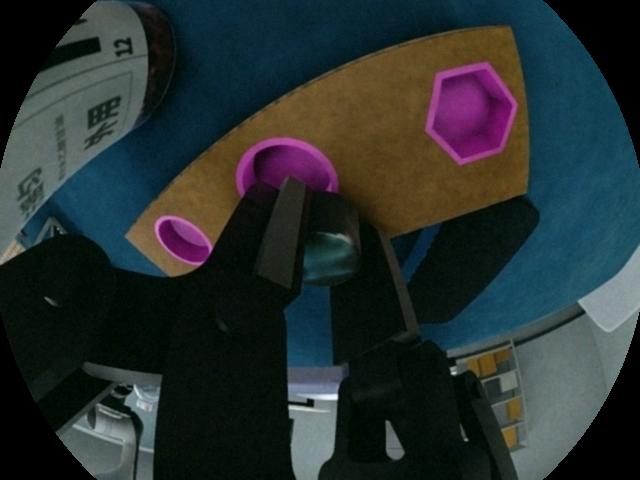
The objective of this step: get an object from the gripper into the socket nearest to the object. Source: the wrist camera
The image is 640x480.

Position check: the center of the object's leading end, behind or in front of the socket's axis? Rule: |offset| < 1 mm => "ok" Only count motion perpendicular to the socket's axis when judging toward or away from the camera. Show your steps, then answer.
Leading end at (322, 220), socket at (285, 187)
Gap along the axis ≈ 2.4 mm
Pushed straight in, it lands at (322, 215)
Its miss has a component of 19.6 px away from the viewer
Scale that way ≈ 2.58 px/mm
Offset = 19.6 / 2.58 = 7.6 mm
Answer: behind
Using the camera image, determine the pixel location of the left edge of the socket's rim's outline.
(242, 178)
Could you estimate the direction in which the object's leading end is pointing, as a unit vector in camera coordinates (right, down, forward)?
[0.07, -0.70, 0.71]
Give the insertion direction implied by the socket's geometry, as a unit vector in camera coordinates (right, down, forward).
[0.08, -0.71, 0.70]
